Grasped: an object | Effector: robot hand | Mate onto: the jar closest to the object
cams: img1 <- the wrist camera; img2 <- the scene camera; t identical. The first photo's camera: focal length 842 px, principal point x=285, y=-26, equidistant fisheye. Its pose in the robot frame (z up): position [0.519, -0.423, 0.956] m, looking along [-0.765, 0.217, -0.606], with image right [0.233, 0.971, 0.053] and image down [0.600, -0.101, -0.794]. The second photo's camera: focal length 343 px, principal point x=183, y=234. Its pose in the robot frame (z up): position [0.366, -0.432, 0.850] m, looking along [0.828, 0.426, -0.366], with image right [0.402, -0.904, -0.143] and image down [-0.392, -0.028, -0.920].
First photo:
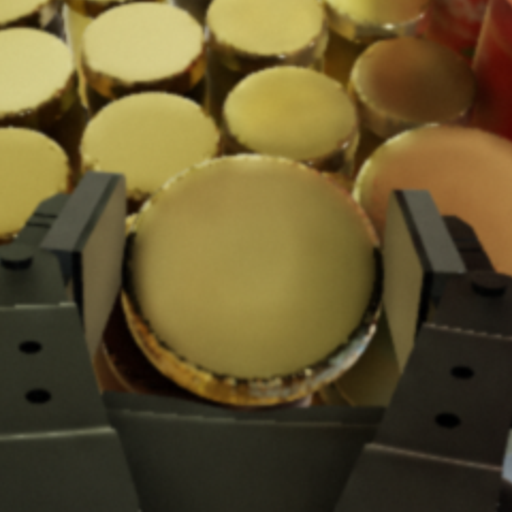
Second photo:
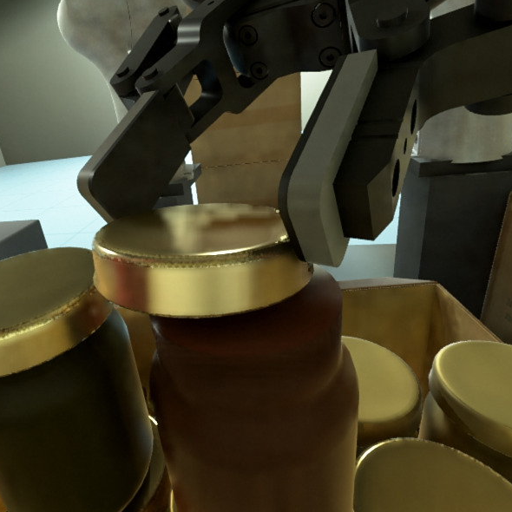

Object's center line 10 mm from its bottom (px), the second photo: x=199, y=225
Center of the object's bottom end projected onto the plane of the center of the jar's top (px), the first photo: x=251, y=295
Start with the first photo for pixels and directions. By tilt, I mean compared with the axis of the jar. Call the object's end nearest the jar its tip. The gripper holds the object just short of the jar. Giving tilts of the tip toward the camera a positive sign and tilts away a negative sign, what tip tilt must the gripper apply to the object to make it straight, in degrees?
+7.3°
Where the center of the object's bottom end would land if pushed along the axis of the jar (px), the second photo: x=203, y=281
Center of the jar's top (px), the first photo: x=201, y=295
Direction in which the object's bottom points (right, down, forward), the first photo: [-0.06, 0.71, 0.70]
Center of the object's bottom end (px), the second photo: x=201, y=265
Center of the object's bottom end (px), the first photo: x=252, y=284
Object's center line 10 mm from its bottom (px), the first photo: x=253, y=262
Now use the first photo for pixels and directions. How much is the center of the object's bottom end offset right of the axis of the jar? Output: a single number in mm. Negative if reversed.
10
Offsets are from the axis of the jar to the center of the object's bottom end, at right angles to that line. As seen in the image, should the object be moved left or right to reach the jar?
Left
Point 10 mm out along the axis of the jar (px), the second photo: x=236, y=251
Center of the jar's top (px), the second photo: x=240, y=290
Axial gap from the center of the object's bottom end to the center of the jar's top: 5 mm
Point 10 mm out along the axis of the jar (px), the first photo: x=200, y=268
